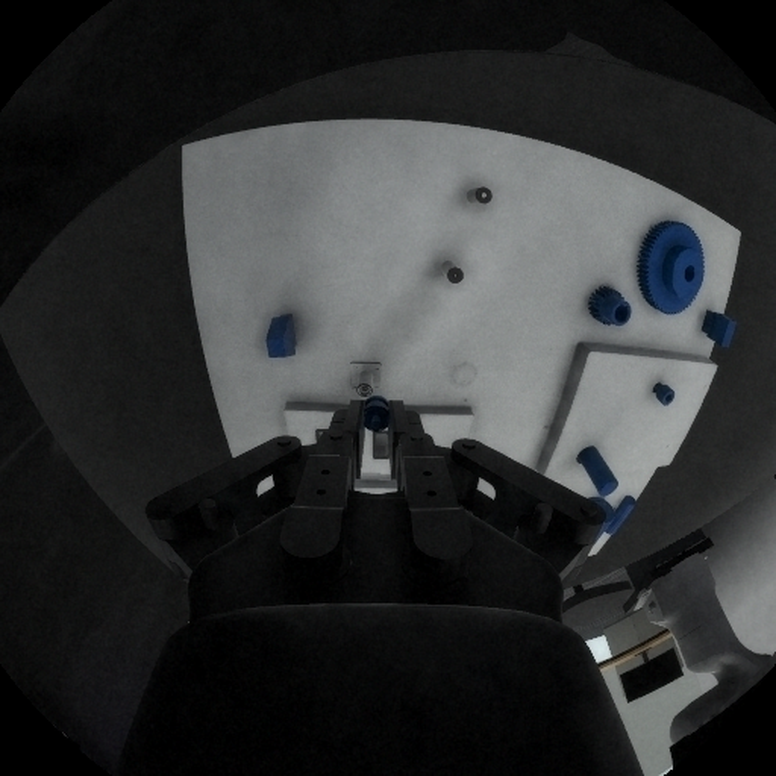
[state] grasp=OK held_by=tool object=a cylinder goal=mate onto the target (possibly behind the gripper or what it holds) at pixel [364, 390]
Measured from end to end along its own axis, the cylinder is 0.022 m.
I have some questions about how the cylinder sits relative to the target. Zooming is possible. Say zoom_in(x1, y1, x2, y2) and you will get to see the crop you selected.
zoom_in(290, 330, 450, 490)
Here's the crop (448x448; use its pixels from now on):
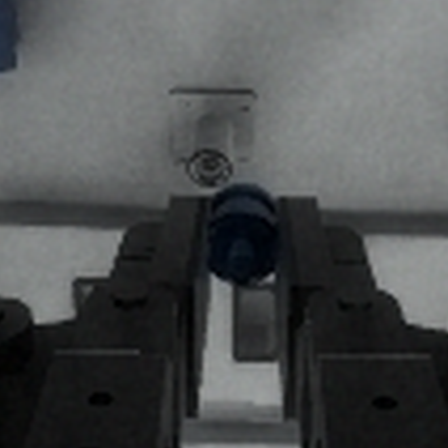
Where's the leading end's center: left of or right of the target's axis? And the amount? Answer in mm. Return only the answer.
Right, 6.8 mm
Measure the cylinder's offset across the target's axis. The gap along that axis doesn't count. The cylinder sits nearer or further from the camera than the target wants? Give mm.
Further, 3.0 mm.
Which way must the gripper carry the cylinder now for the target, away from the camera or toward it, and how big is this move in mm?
Toward the camera, 3.0 mm.
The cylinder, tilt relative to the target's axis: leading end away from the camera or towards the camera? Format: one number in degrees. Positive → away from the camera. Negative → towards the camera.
15
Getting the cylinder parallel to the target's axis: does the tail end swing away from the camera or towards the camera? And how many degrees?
Away, 15°
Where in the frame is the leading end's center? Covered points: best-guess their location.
(241, 219)
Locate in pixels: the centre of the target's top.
(208, 170)
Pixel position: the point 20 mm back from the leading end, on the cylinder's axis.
(241, 260)
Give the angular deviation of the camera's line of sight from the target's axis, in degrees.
31°
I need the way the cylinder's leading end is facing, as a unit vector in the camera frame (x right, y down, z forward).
[-0.03, -0.27, 0.96]
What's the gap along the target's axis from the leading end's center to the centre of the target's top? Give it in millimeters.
11.5 mm
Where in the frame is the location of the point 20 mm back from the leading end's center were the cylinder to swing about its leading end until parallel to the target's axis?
(238, 287)
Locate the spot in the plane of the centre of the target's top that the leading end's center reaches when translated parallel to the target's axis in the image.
(243, 186)
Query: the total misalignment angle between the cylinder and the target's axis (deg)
15°
